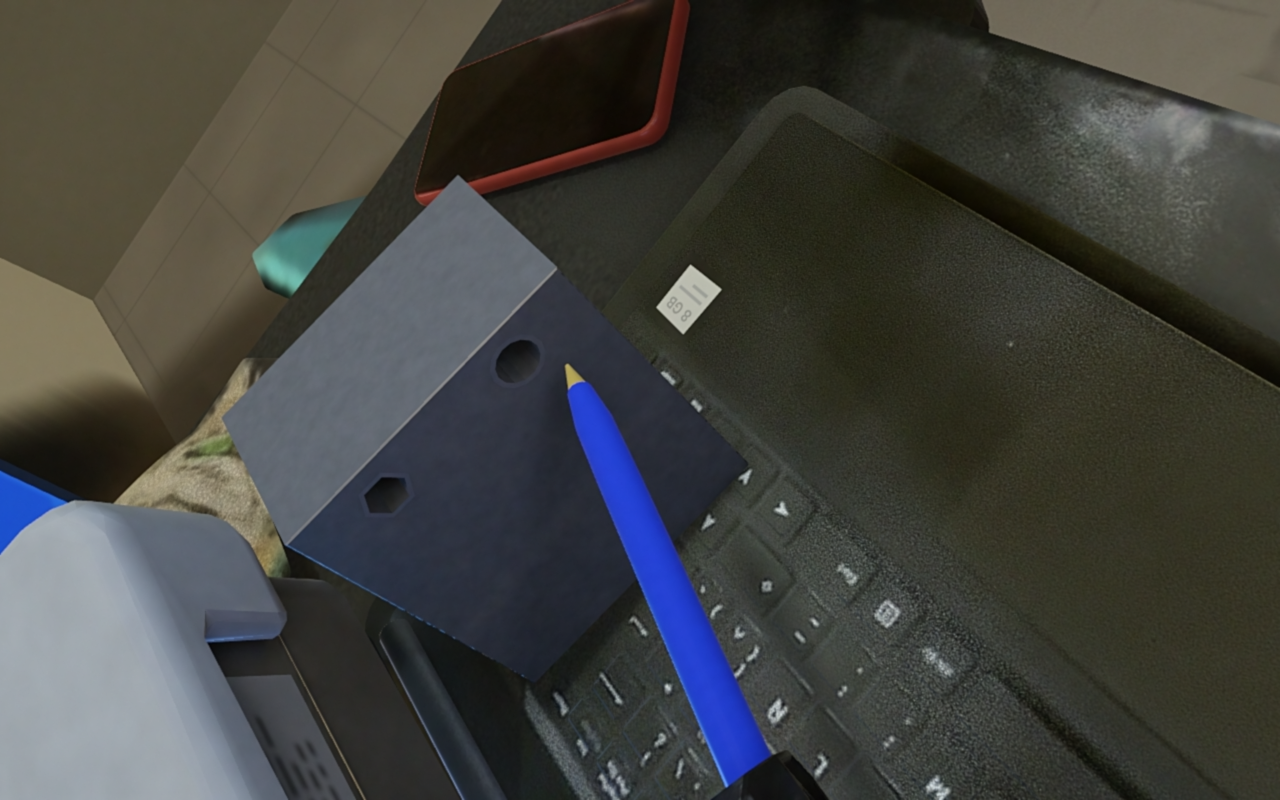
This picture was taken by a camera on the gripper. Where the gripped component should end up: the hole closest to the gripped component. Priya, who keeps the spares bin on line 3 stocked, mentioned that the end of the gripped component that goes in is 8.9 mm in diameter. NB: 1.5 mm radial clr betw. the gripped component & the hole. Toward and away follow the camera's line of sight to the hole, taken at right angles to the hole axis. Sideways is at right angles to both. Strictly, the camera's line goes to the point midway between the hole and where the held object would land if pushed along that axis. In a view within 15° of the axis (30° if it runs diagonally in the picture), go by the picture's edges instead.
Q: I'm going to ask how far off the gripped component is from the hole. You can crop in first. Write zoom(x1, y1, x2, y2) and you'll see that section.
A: zoom(410, 250, 630, 470)
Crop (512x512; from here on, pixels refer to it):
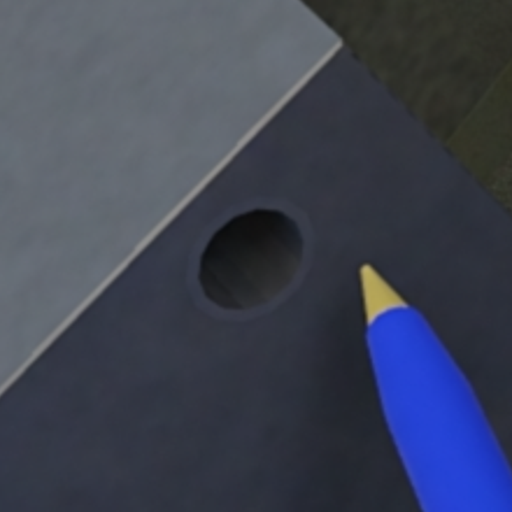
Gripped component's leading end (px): (366, 269)
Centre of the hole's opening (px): (251, 259)
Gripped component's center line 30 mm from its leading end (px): (451, 461)
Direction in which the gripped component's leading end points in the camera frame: [-0.30, -0.61, 0.73]
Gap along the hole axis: 10 mm
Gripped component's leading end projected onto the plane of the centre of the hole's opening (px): (319, 220)
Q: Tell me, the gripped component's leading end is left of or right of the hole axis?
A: Right
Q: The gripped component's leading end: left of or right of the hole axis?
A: Right
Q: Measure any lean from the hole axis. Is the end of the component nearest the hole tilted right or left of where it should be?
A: right
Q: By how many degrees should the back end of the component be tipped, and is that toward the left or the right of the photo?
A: 12.6°, toward the right.
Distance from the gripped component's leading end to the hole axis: 8 mm
